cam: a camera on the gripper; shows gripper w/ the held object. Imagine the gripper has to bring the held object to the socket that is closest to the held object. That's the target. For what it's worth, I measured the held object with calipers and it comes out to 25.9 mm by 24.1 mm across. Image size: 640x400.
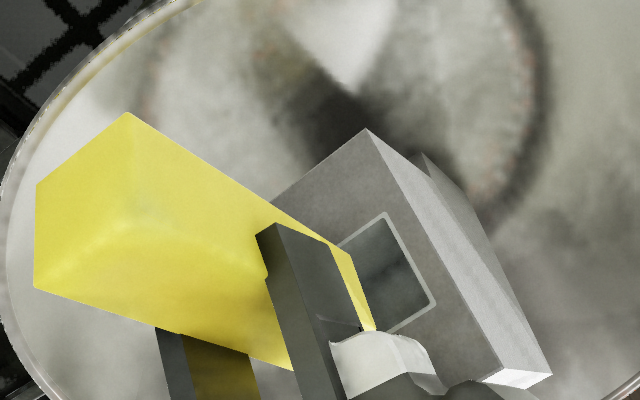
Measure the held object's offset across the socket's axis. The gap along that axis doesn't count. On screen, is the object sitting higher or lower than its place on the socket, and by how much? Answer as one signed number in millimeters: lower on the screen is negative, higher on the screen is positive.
-9.5 mm
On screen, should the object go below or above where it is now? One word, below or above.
above
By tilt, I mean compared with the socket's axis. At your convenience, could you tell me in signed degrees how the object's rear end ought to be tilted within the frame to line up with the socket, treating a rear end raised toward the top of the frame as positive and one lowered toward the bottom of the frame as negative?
-8°
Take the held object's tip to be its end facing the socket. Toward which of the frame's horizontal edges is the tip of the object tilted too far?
Toward the bottom edge
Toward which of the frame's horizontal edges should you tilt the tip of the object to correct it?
Toward the top edge
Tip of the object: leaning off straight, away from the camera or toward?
Toward
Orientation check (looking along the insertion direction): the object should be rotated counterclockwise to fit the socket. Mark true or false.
True
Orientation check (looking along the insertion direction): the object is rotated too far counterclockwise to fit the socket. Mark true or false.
False
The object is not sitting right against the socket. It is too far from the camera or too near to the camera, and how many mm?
Too far from the camera, by 5.3 mm.
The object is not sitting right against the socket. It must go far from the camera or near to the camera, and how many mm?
Near to the camera, by 5.3 mm.
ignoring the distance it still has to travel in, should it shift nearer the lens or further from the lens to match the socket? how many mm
nearer the lens, 5.3 mm
